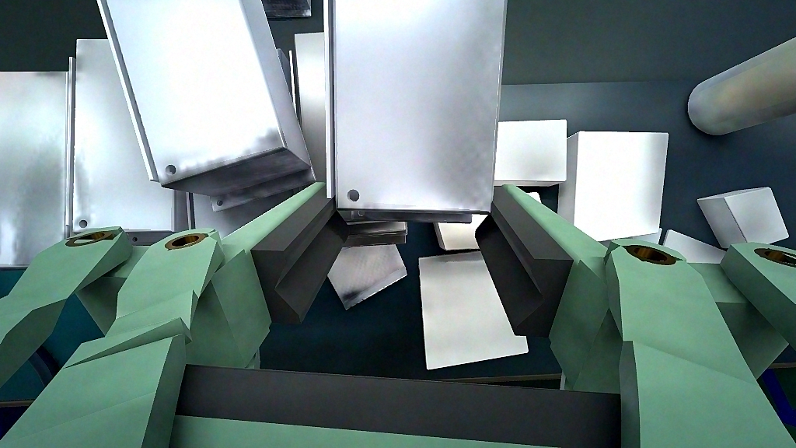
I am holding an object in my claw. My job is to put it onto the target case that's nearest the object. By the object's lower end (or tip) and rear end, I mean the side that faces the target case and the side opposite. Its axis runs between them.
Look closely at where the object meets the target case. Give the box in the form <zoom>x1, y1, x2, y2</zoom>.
<zoom>190, 0, 610, 420</zoom>
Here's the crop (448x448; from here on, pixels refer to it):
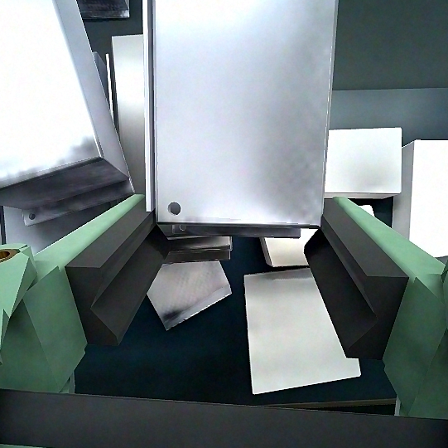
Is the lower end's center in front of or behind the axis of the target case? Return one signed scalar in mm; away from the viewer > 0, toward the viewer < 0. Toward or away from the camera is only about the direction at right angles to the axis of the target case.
0
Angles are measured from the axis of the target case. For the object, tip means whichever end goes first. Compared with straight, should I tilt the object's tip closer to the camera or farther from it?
Closer to the camera.
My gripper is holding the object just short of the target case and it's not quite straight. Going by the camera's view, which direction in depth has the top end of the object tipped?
Toward the camera
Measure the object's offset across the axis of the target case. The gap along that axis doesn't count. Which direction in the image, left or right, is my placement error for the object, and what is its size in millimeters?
Right, 31 mm
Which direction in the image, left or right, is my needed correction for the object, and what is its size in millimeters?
Left, 31 mm
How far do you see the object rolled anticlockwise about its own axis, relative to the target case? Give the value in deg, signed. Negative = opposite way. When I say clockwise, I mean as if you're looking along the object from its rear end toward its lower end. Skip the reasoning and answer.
-6.4
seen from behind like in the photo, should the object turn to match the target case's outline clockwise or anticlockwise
anticlockwise
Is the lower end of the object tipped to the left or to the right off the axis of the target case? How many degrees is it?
6.9° right
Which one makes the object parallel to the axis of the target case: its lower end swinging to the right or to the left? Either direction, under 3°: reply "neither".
Left
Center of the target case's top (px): x=170, y=133
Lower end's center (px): x=239, y=96
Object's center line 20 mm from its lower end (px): x=237, y=73
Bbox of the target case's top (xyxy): [109, 26, 232, 241]
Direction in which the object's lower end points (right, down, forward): [0.08, -0.14, 0.99]
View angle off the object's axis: 19.6°
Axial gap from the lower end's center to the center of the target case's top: 25 mm
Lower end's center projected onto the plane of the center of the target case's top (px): x=235, y=124
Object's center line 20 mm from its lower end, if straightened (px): x=244, y=62
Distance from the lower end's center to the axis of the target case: 31 mm
